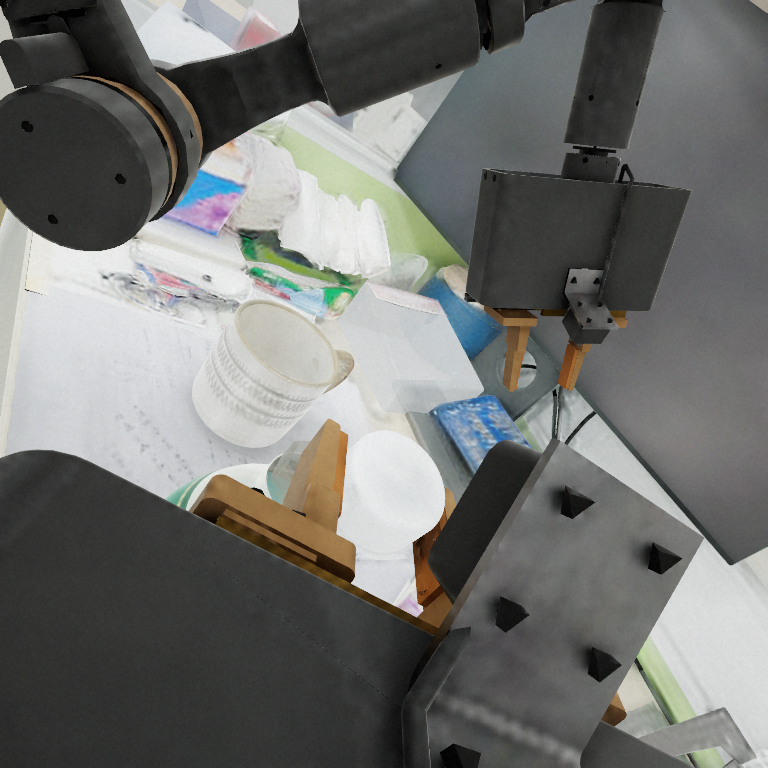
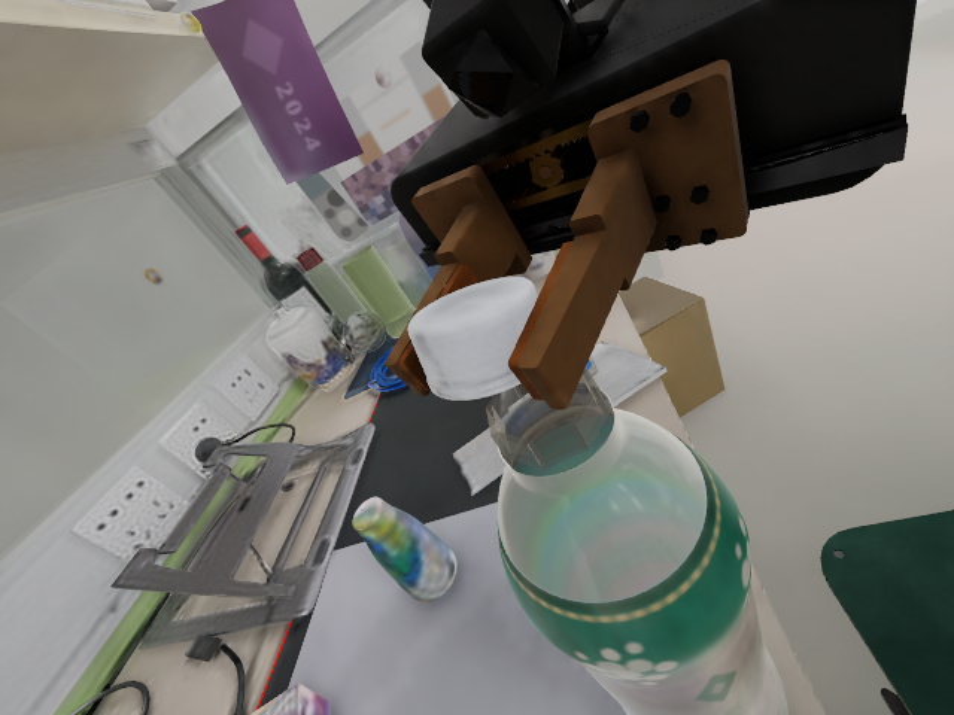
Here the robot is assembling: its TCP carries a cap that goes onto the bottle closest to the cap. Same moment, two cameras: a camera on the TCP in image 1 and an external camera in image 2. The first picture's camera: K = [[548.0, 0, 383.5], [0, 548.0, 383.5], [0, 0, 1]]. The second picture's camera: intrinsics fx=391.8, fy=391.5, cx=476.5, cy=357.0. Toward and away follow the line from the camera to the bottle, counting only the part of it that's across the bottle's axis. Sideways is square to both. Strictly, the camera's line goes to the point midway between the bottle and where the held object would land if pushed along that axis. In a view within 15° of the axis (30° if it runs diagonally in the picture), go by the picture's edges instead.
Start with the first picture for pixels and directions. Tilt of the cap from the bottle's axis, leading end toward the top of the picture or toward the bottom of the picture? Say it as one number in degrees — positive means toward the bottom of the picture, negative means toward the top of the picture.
-2
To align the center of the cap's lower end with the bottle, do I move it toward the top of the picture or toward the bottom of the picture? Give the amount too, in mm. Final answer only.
14.5 mm up
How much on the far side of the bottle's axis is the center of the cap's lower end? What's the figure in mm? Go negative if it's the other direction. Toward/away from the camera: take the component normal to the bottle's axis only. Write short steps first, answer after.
The first picture: leading end at (369, 503), bottle at (323, 474)
The second picture: leading end at (491, 363), bottle at (538, 397)
Let g be the gap along the axis, d the offset away from the first picture's camera, and s the offset downward in the first picture
s ≈ 14.5 mm
In the first picture it looks 3.4 mm out along the axis: 0.76 g + 0.64 d - 0.04 s = 3.4
In the second picture it looks -5.7 mm across the axis (right is positive): -0.93 d - 0.36 s = -5.7
Solving: g = 4.8 mm, d = 0.5 mm
Final answer: 0.5
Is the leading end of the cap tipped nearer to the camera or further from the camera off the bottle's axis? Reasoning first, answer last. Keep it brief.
Leading end at (369, 503)
10 mm back along its center line: (389, 488)
If it were straight, that would be at (391, 483)
The difference has a component of 4.4 px nearer to the camera
At about 2.24 px/mm, that's 4.4 / 2.24 = 2.0 mm
Its rear end leans asin(2.0 / 10) = 12° that way, so its leading end points further from the camera
Final answer: further
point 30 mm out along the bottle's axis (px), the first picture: (388, 409)
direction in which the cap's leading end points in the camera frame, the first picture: [-0.54, 0.53, 0.65]
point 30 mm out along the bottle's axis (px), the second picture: (469, 276)
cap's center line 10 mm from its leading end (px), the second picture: (476, 325)
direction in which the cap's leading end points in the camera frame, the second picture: [0.33, 0.86, 0.39]
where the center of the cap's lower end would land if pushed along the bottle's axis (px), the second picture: (500, 378)
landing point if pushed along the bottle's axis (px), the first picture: (359, 512)
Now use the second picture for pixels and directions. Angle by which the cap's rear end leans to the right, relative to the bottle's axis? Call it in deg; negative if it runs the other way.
10
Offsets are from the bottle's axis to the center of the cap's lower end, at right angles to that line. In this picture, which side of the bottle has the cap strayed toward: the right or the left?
It has strayed toward the left.
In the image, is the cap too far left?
Yes
